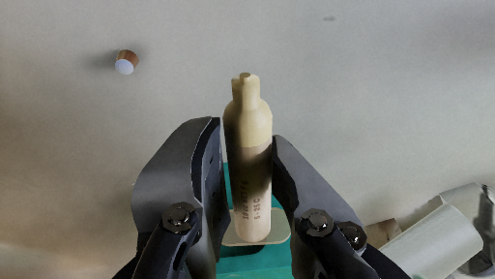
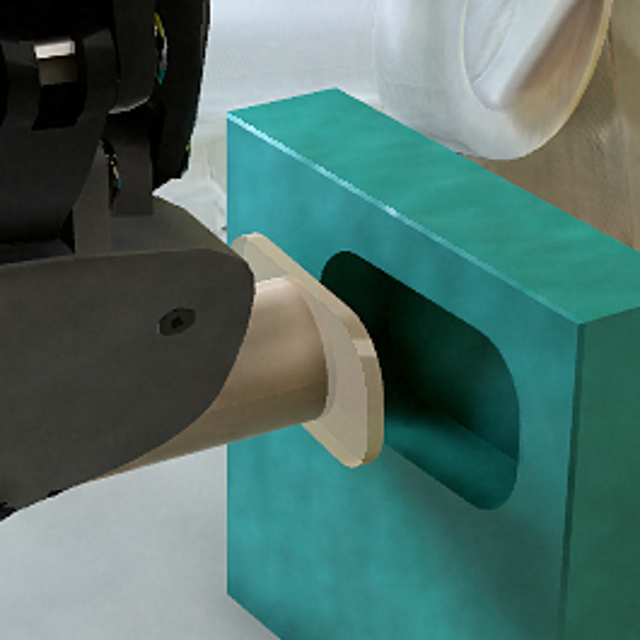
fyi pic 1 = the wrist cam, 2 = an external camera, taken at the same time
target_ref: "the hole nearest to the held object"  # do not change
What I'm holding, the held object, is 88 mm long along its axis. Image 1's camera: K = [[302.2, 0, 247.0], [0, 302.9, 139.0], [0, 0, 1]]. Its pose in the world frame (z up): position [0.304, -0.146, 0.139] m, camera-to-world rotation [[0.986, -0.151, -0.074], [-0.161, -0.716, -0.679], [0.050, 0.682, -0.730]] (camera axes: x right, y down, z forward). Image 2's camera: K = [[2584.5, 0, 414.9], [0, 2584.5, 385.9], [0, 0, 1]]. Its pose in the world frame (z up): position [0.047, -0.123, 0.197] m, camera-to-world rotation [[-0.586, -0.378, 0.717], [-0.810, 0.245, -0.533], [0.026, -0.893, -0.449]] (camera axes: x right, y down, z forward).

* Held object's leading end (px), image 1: [252, 227]
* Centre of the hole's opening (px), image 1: [227, 236]
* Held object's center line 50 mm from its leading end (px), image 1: [249, 157]
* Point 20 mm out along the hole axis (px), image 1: [219, 215]
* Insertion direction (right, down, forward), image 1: [0.16, 0.72, 0.68]
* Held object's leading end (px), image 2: [310, 345]
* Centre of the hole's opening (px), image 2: [413, 378]
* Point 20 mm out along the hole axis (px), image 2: [276, 419]
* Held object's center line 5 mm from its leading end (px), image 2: [274, 354]
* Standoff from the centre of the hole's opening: 5.5 mm
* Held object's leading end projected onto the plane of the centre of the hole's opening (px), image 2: [346, 335]
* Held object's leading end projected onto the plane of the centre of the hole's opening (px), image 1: [254, 232]

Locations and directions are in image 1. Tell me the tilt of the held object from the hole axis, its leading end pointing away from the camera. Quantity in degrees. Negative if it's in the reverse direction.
-1

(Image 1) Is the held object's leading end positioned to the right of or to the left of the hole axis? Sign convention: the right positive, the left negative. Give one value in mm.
+14.0

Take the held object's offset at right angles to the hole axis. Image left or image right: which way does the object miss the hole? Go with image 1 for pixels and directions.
Image right

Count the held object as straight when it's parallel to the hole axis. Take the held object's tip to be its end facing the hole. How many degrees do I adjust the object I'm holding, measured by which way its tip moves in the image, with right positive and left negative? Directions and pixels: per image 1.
8°

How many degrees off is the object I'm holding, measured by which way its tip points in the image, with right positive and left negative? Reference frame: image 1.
-8°

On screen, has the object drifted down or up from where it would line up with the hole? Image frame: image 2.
Up

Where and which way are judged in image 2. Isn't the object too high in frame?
Yes
